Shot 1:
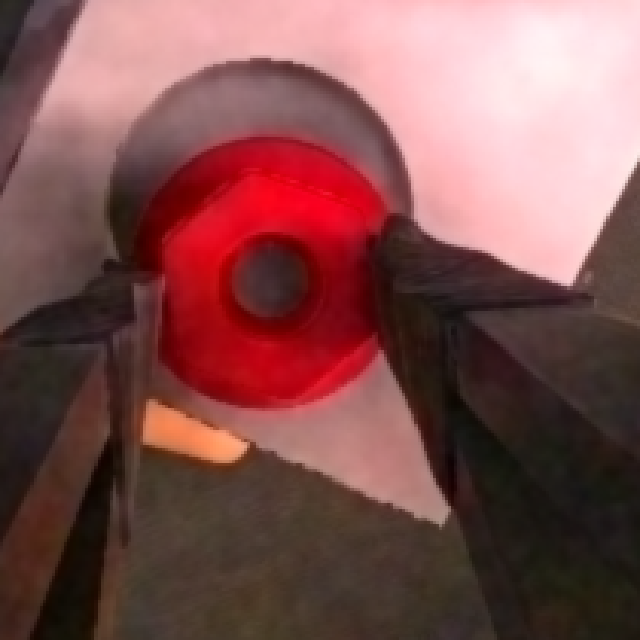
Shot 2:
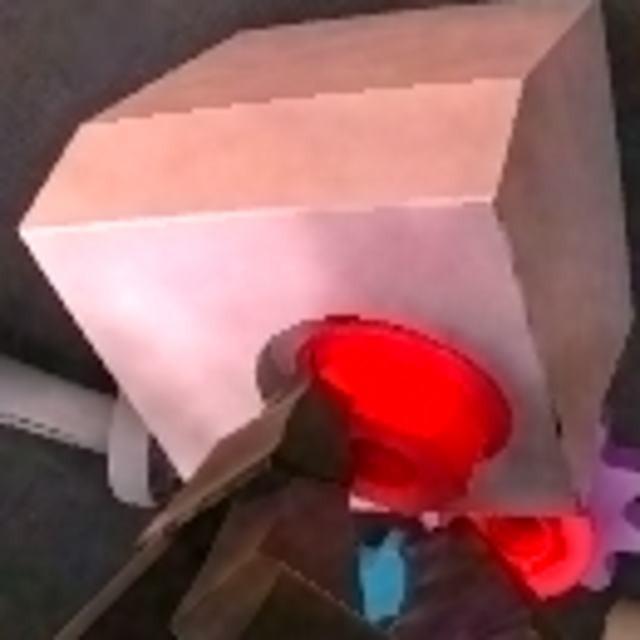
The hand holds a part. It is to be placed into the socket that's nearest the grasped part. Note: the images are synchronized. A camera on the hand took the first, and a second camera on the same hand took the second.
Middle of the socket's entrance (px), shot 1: (258, 216)
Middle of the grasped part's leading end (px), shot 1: (266, 274)
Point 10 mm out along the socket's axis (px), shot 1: (261, 230)
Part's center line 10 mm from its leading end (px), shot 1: (270, 283)
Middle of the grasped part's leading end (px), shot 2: (403, 394)
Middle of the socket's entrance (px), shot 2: (376, 402)
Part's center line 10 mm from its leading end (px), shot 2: (383, 449)
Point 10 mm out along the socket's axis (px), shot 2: (360, 454)
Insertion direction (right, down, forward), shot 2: [0.25, -0.80, 0.55]
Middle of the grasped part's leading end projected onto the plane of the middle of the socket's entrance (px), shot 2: (405, 386)
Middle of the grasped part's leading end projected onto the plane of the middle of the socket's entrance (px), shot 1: (266, 271)
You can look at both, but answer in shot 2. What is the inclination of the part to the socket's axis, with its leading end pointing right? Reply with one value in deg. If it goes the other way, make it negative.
4
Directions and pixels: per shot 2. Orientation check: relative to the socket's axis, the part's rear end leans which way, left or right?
Left
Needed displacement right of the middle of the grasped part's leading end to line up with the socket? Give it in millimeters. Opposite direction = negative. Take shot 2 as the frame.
-3.7
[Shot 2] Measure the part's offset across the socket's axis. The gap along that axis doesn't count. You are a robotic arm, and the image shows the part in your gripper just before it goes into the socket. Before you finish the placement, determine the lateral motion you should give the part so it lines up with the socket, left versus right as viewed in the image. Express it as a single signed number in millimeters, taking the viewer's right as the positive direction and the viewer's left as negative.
-3.7 mm
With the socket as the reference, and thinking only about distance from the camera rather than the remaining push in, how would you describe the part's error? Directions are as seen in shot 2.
Closer to the camera than the target
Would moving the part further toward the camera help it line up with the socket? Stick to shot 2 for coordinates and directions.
No
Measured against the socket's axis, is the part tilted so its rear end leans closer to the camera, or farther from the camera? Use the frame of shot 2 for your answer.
Farther
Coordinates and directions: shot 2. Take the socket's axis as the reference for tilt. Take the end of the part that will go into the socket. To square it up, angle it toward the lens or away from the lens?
Away from the lens
